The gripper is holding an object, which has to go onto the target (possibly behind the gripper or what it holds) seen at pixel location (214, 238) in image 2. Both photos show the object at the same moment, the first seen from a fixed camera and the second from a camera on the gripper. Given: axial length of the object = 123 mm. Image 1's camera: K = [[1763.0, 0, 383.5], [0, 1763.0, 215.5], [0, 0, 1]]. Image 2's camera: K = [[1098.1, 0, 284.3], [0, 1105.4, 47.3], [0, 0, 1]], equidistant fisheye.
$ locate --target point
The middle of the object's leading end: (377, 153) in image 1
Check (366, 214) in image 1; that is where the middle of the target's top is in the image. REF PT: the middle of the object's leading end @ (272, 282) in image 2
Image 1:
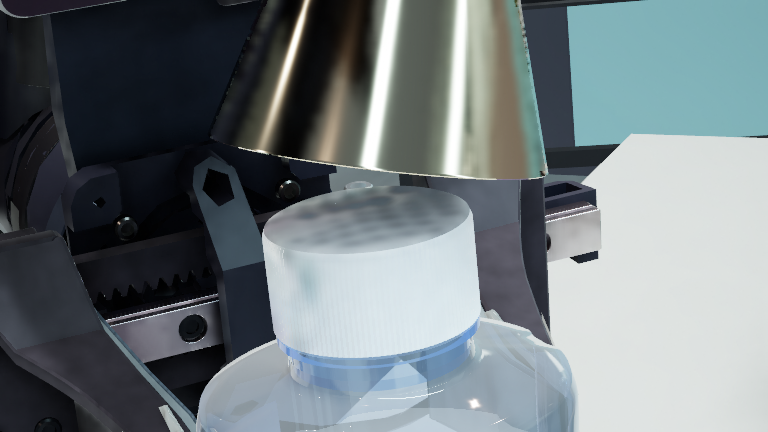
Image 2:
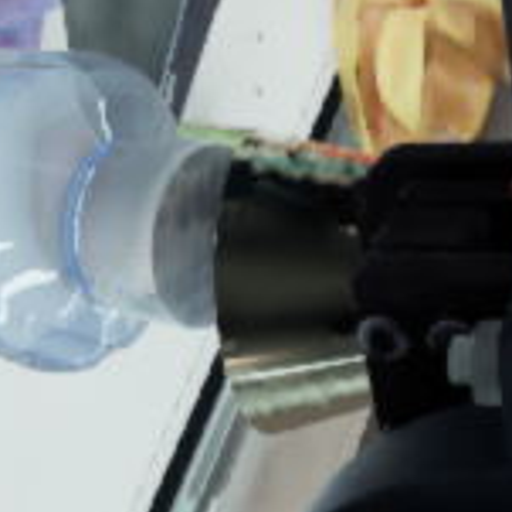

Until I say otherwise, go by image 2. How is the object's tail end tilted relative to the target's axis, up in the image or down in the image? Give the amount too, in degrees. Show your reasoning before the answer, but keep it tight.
Leading end at (272, 282)
10 mm back along its center line: (328, 280)
If it were straight, that would be at (322, 291)
The difference has a component of 11.5 px up in the image
At about 5.93 px/mm, that's 11.5 / 5.93 = 1.9 mm
Its tail end leans asin(1.9 / 10) = 11° that way, so its leading end points down in the image
Final answer: 11° up

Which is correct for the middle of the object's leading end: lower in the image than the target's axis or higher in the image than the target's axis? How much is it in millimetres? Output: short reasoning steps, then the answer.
Leading end at (272, 282), target at (214, 238)
Gap along the axis ≈ 11.6 mm
Pushed straight on, it lands at (218, 272)
Its miss has a component of 32.7 px down in the image
Scale that way ≈ 5.65 px/mm
Offset = 32.7 / 5.65 = 5.8 mm
Final answer: 5.8 mm lower

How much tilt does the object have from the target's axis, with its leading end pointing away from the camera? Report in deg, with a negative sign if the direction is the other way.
-12

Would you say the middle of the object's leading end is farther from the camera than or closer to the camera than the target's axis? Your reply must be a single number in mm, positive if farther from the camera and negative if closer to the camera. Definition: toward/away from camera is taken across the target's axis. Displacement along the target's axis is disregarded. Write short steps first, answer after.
Image 2: leading end at (272, 282), target at (214, 238)
Image 1: leading end at (377, 153), target at (366, 214)
Let g be the gap along the axis, d the offset away from image 2's camera, and s the offset downward in image 2
s ≈ 5.8 mm
In image 2 it looks 11.2 mm out along the axis: 0.82 g + 0.58 d - 0.01 s = 11.2
In image 1 it looks 2.7 mm across the axis (right is positive): 1.0 d - 0.07 s = 2.7
Solving: g = 11.5 mm, d = 3.1 mm
Final answer: 3.1
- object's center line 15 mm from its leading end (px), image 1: (389, 55)
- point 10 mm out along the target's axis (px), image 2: (261, 246)
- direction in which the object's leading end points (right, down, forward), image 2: [-0.94, 0.09, 0.32]
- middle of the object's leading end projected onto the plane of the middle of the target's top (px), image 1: (384, 224)

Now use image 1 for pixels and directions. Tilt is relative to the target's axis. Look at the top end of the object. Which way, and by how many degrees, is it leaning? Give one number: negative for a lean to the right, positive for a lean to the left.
-12°
